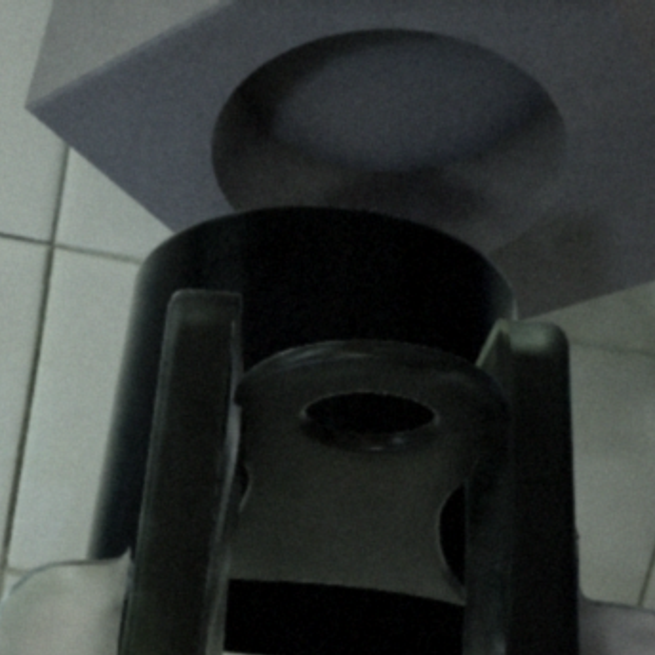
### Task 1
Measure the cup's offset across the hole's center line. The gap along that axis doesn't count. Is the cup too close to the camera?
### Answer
Yes.

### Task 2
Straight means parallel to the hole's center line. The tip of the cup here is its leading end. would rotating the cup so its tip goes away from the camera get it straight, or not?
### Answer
yes

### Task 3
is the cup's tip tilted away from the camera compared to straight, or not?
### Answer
no

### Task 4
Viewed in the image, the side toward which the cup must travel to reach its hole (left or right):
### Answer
Right

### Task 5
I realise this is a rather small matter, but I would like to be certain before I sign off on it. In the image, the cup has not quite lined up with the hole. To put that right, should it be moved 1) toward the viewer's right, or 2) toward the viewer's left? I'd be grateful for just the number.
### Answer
1
